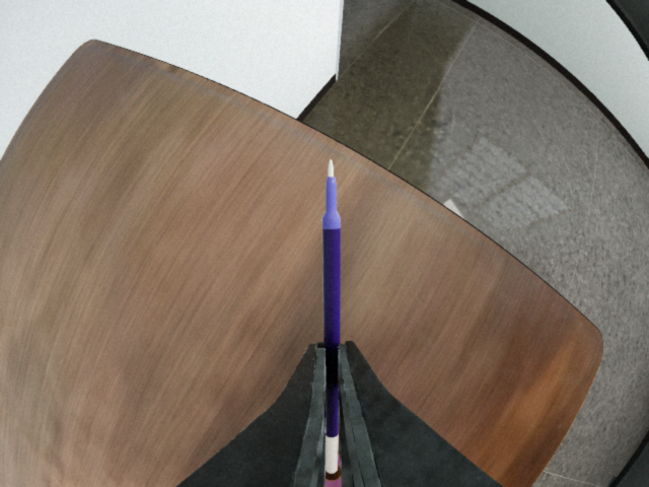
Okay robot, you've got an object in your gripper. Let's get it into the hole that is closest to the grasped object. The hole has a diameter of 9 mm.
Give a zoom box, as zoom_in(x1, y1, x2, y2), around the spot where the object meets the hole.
zoom_in(270, 377, 380, 487)
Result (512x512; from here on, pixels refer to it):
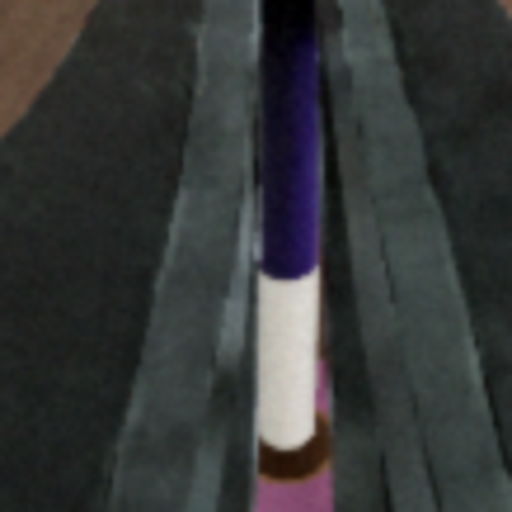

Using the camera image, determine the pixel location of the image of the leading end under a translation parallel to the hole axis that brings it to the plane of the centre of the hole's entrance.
(286, 440)

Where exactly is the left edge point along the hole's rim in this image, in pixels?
(240, 442)

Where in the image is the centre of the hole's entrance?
(286, 442)

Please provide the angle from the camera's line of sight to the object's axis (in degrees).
36

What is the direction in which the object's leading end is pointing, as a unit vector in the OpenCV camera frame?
[0.01, 0.99, 0.17]

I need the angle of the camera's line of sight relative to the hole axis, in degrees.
27

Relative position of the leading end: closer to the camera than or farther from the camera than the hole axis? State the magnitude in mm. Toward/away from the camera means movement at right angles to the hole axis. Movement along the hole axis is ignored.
0 mm

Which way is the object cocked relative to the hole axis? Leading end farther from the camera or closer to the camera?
Closer

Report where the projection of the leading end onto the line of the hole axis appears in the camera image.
(286, 429)

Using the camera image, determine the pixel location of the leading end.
(286, 427)
